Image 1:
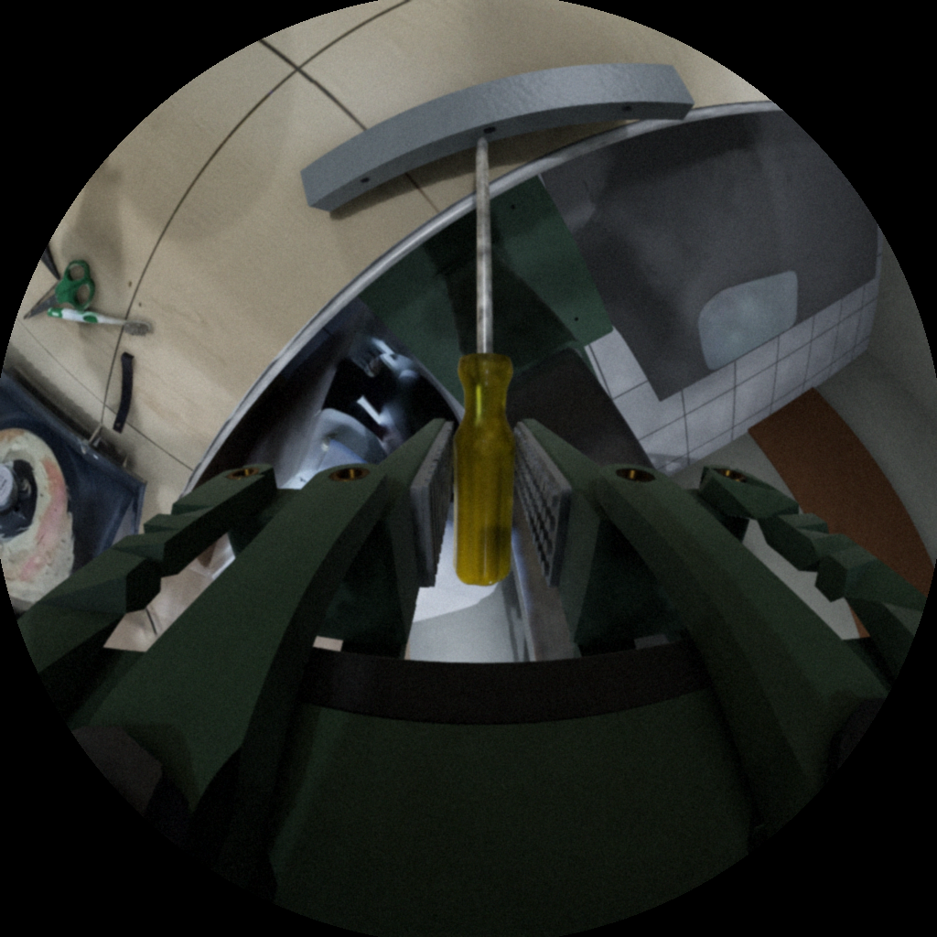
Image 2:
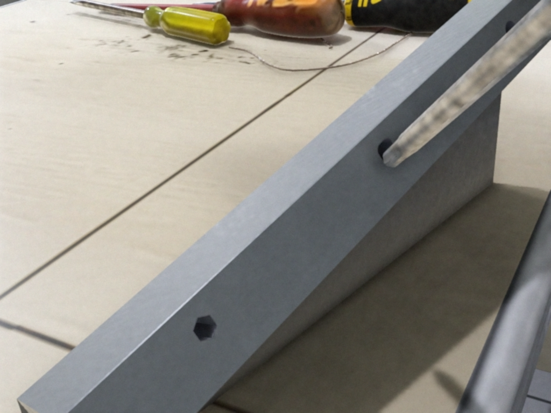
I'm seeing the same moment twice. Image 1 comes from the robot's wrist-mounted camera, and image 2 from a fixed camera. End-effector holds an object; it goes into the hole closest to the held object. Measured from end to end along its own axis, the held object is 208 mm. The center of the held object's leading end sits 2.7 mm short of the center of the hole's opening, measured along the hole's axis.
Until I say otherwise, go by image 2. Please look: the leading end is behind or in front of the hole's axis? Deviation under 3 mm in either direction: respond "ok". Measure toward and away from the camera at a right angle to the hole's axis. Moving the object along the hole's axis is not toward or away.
in front
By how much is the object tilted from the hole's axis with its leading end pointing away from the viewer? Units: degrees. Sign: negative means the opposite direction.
19
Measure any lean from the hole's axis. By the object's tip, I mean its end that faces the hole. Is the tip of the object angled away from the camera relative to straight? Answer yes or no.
yes
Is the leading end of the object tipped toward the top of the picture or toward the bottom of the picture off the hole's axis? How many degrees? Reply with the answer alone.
down, 15 deg
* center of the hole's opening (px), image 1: (489,130)
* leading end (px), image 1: (482,137)
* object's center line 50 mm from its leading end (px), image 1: (483,201)
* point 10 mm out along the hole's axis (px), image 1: (495,144)
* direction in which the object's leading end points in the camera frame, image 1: [0.01, -1.00, -0.09]
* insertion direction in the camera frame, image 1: [-0.27, -0.88, -0.39]
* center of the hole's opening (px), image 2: (387,150)
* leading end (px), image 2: (386,163)
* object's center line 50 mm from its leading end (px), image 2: (478,80)
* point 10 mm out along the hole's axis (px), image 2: (414,145)
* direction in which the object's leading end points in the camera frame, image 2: [-0.21, 0.27, 0.94]
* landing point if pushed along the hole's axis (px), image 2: (379,164)
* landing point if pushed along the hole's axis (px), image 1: (481,133)
